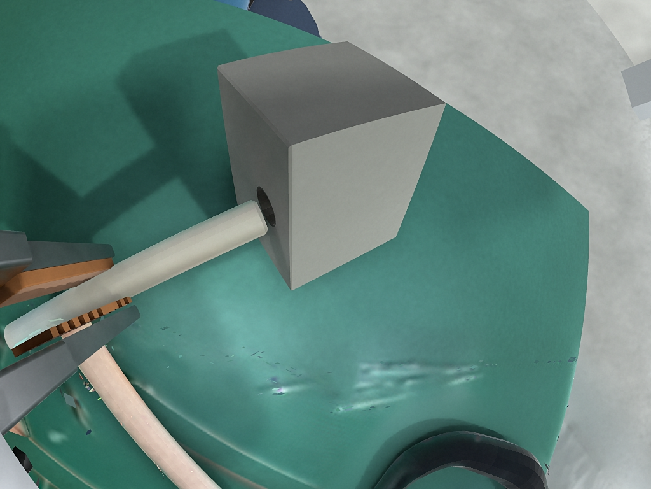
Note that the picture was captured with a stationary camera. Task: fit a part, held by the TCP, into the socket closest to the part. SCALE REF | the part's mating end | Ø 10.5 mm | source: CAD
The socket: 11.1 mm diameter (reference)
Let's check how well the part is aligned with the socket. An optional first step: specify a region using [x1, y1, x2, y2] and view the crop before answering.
[120, 120, 310, 310]
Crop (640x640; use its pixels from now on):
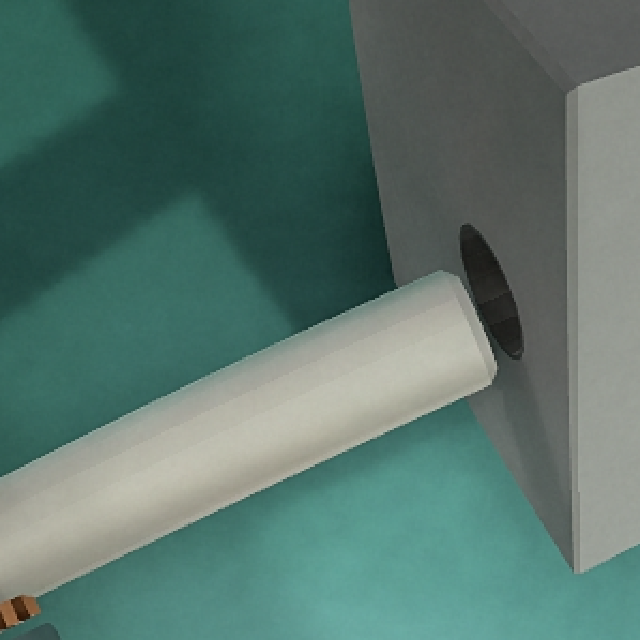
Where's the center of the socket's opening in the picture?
(490, 292)
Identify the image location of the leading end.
(476, 322)
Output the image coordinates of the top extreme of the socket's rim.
(465, 228)
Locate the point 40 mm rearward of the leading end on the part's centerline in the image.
(60, 516)
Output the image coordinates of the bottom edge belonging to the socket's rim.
(516, 355)
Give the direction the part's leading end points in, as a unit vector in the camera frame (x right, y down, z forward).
[0.89, -0.41, 0.21]
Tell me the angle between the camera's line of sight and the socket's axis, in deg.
75 degrees
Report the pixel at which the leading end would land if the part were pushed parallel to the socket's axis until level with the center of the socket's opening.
(492, 315)
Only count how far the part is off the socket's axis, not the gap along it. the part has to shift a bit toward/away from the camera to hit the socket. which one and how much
toward, 2.3 mm
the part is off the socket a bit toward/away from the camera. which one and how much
away, 2.3 mm
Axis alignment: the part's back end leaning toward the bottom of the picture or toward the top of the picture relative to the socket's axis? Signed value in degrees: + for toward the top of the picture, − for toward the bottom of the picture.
-1
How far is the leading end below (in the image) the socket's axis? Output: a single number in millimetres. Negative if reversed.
+1.9
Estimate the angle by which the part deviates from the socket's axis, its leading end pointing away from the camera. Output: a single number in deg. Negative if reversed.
-9
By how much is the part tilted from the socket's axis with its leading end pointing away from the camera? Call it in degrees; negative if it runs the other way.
-9
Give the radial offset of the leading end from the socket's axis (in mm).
2.9 mm
